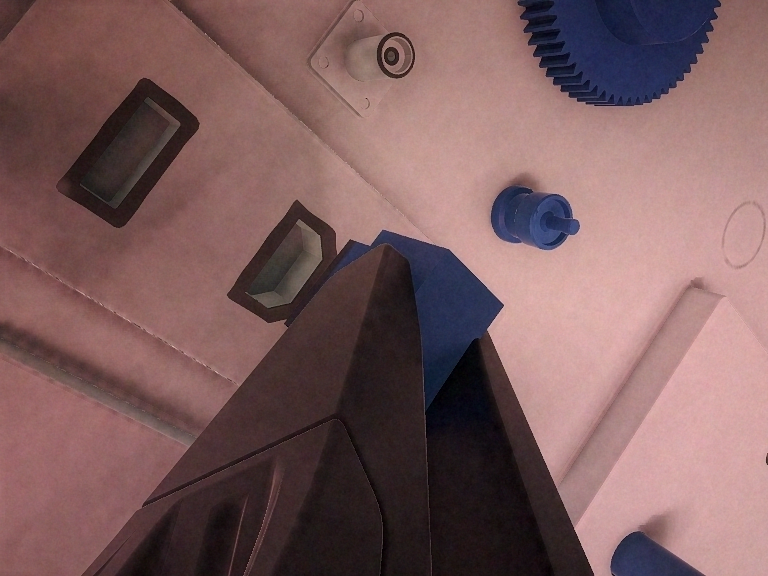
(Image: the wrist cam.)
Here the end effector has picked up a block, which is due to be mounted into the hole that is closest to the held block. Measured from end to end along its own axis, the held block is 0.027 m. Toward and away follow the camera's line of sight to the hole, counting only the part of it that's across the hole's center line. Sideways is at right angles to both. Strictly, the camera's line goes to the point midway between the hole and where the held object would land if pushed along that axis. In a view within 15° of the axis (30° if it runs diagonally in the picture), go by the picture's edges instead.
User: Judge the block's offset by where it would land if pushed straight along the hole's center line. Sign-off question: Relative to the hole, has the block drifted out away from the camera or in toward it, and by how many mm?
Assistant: In toward the camera, 6.1 mm
